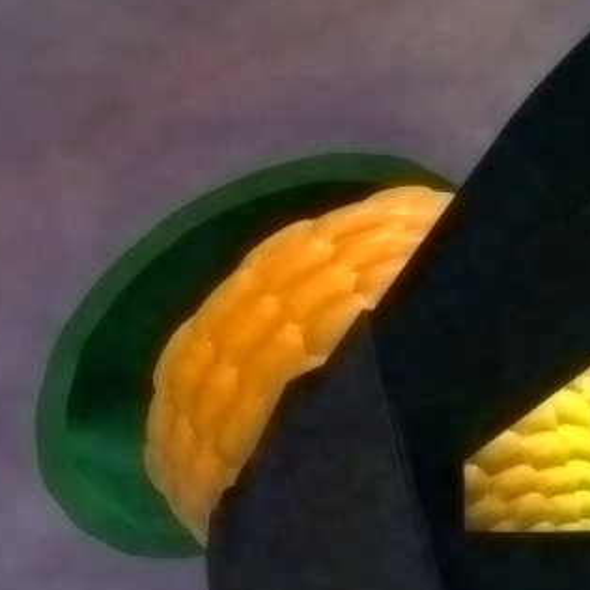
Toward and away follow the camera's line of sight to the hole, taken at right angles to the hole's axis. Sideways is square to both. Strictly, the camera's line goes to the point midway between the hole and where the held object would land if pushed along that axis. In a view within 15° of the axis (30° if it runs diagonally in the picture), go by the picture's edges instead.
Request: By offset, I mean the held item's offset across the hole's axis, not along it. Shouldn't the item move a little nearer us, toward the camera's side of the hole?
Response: No
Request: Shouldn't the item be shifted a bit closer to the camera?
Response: No
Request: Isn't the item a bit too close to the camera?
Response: Yes
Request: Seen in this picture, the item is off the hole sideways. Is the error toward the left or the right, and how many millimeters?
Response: Toward the right, 4.9 mm
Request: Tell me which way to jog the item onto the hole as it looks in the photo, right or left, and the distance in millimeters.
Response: Left, 4.9 millimeters
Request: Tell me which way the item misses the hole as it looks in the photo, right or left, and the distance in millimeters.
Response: Right, 4.9 millimeters
